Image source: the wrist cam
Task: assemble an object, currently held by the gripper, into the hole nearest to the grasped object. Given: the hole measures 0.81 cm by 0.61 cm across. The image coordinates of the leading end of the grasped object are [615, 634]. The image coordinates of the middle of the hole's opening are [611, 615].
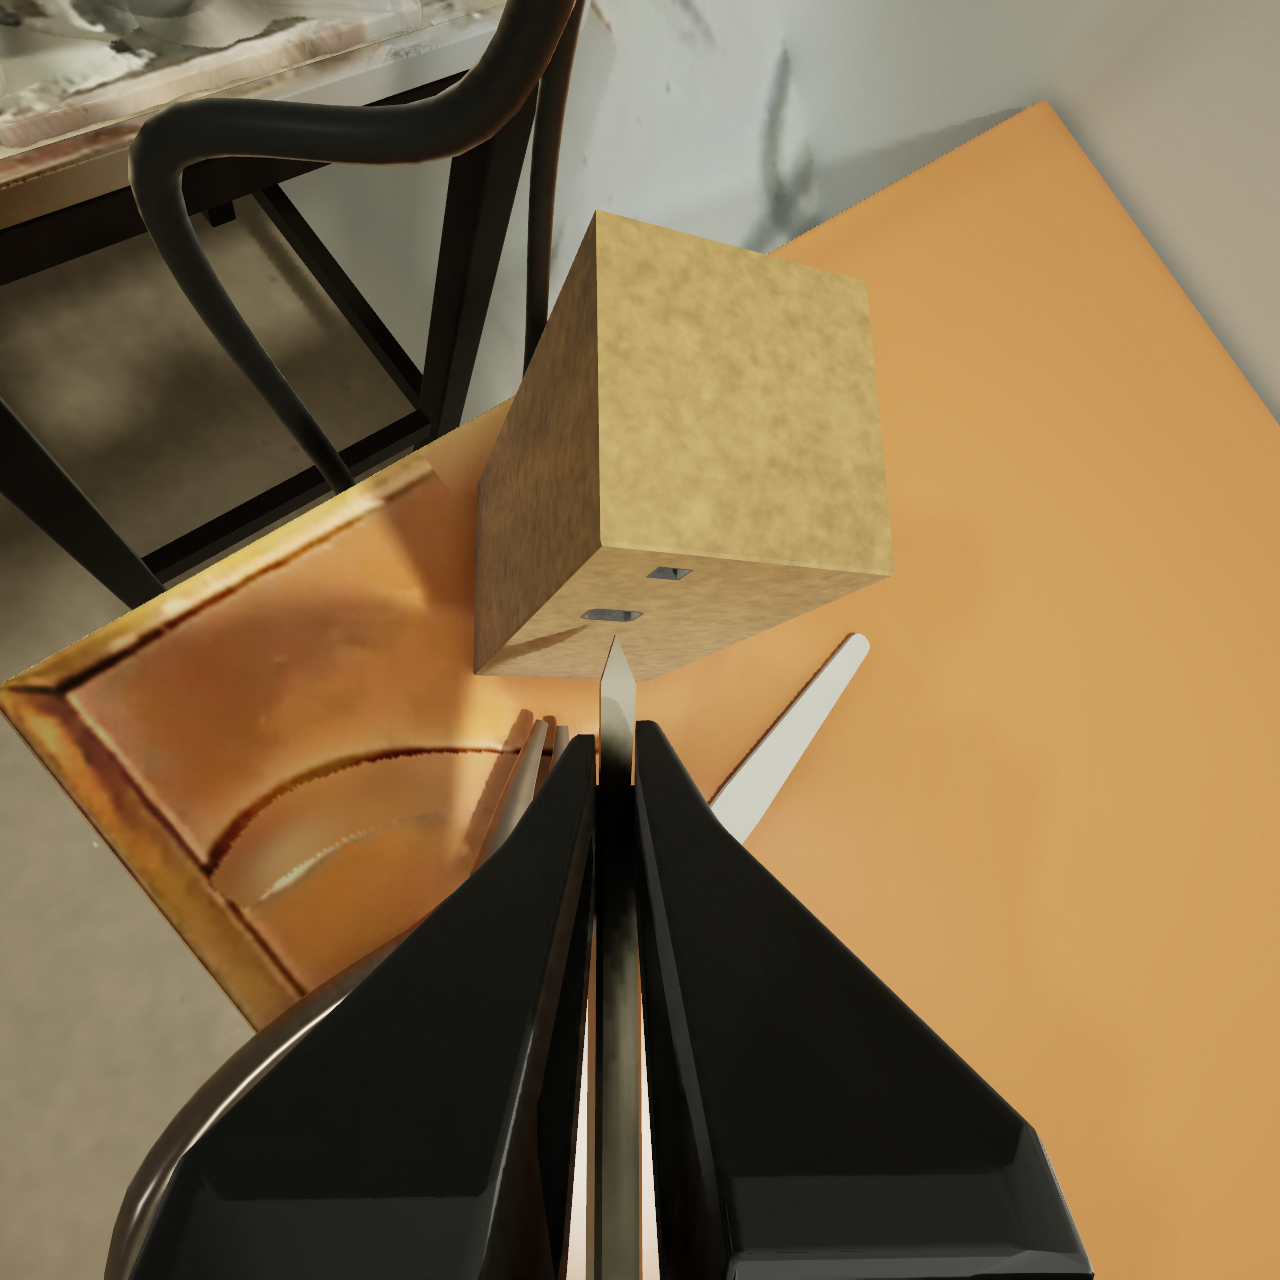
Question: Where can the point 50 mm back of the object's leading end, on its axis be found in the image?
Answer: [614, 965]
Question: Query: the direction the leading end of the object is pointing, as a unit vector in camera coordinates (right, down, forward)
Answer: [0.00, -0.97, 0.22]
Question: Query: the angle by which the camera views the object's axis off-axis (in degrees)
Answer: 77°
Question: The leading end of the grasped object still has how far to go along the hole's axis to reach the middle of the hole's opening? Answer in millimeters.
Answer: 3 mm
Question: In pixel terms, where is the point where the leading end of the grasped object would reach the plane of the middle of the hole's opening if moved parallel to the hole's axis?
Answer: [615, 615]
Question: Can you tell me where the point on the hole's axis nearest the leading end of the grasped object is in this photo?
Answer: [612, 634]
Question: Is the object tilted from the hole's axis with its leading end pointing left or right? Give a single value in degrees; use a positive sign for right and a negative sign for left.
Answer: 1
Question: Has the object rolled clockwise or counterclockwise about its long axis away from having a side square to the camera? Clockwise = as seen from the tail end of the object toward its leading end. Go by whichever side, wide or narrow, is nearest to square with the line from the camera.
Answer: clockwise
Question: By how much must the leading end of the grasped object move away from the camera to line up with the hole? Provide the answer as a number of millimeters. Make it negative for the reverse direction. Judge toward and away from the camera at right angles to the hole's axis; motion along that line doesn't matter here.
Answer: 0
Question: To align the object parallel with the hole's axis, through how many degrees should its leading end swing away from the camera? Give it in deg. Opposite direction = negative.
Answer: 0
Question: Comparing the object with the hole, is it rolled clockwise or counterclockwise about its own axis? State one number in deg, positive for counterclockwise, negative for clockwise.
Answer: -2
